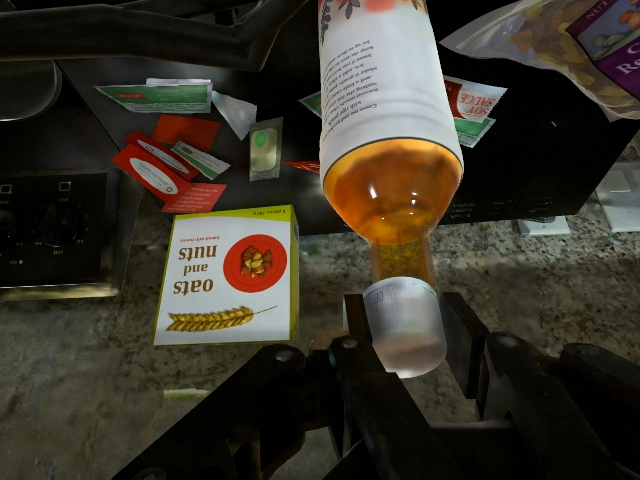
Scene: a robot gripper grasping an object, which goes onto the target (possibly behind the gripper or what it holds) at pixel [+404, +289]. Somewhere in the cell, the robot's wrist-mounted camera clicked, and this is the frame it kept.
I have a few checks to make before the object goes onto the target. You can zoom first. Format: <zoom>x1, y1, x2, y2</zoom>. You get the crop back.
<zoom>310, 250, 490, 430</zoom>
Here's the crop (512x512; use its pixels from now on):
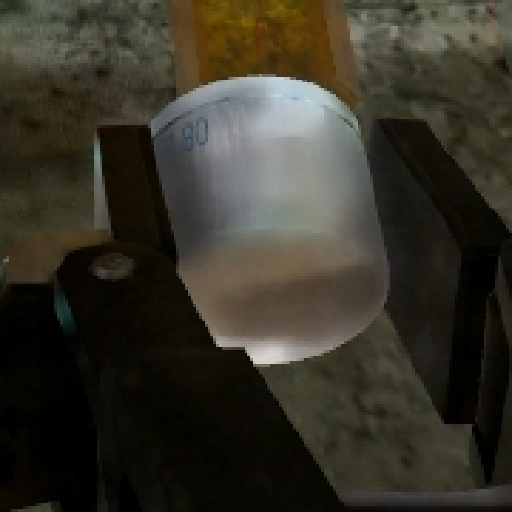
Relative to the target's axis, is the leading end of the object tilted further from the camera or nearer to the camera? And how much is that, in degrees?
Further, 19 degrees
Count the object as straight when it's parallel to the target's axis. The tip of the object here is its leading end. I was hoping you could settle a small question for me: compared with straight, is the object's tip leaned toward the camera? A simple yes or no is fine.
No
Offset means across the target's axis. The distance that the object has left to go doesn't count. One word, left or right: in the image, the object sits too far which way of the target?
left
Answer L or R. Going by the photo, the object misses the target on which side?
L
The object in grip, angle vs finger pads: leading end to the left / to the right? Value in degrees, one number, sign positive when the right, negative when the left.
1
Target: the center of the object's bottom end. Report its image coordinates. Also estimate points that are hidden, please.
(248,153)
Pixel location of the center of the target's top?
(269,111)
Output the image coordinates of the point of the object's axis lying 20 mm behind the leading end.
(266,273)
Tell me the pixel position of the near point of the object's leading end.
(236,76)
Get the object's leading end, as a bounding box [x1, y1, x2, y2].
[137, 76, 361, 222]
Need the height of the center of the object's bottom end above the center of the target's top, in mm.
7 mm
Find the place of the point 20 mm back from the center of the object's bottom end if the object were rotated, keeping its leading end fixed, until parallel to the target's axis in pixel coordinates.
(269,296)
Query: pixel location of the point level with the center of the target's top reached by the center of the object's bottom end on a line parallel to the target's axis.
(241,104)
